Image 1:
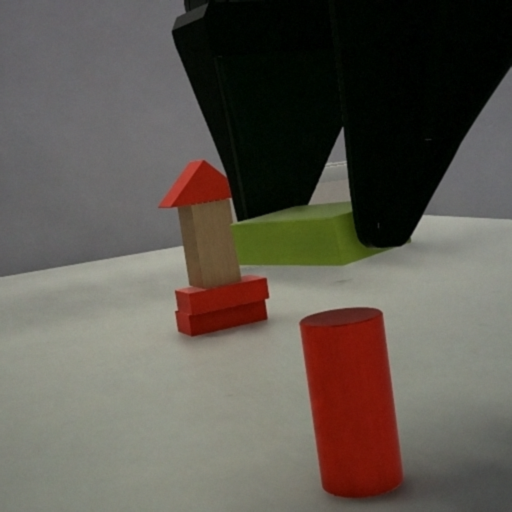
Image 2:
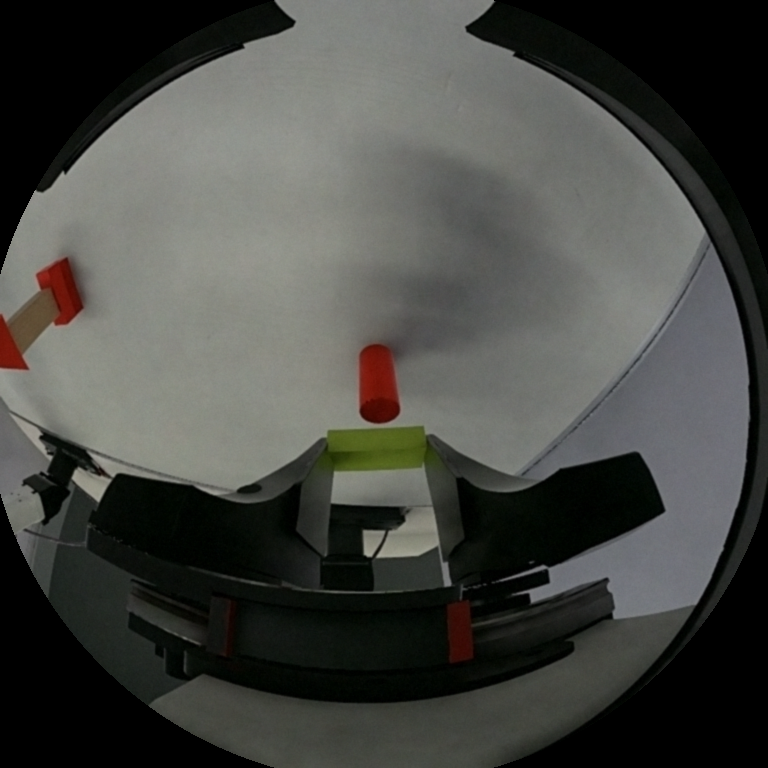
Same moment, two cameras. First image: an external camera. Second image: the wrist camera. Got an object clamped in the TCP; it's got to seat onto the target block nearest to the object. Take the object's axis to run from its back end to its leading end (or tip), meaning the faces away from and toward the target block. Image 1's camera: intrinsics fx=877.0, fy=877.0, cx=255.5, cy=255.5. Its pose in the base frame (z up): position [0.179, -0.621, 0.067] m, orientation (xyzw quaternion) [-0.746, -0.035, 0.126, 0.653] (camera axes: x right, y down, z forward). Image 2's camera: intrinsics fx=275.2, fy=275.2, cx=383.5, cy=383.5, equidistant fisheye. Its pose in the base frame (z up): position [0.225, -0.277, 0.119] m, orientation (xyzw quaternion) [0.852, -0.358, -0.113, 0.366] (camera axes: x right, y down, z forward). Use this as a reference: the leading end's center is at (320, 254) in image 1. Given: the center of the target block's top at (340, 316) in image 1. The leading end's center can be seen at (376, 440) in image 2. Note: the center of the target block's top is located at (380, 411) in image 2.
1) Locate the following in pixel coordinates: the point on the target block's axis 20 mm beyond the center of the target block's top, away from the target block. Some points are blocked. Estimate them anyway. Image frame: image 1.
(331, 248)
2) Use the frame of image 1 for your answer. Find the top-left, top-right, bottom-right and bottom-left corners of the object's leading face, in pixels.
(238, 265), (303, 245), (412, 242), (342, 266)
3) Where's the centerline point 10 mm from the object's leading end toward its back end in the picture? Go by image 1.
(313, 221)
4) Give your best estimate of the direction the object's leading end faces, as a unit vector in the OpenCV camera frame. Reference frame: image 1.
[0.21, 0.97, 0.13]
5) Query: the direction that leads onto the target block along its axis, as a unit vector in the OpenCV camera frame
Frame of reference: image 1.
[0.14, 0.98, 0.12]
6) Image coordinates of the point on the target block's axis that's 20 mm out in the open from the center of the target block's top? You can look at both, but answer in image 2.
(382, 440)
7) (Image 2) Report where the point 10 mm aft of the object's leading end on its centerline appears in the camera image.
(377, 456)
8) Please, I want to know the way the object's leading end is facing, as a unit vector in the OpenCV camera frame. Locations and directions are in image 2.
[-0.05, -0.75, 0.66]
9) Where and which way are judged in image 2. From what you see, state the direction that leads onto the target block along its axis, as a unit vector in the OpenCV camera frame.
[-0.07, -0.70, 0.71]
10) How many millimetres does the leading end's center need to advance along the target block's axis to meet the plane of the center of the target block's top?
18.5 mm
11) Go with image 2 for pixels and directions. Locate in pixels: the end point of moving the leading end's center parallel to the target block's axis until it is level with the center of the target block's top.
(374, 414)
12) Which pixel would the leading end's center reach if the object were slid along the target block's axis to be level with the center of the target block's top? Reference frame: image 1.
(329, 316)
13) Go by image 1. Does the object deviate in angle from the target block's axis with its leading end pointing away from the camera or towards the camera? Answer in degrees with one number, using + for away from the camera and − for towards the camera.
+1
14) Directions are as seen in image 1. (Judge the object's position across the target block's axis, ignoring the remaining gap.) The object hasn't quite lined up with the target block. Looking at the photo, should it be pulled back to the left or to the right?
It should be pulled back to the right.
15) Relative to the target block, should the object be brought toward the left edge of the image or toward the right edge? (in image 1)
It should be brought toward the right edge.
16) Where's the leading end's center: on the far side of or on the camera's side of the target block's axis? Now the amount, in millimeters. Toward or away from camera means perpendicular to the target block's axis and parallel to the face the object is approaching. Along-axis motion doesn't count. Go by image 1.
far side, 1.3 mm
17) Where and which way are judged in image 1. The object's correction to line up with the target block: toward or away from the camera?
Toward
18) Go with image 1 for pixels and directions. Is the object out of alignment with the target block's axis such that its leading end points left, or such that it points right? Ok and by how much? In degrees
right, 4 degrees
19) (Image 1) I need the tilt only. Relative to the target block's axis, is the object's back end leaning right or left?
left
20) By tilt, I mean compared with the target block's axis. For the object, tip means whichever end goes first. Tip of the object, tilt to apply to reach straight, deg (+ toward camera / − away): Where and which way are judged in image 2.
-4°
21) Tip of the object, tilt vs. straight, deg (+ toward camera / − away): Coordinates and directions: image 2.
4°
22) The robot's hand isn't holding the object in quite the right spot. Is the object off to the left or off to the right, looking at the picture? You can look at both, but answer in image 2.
It's off to the left.
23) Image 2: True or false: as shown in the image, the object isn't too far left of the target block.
False
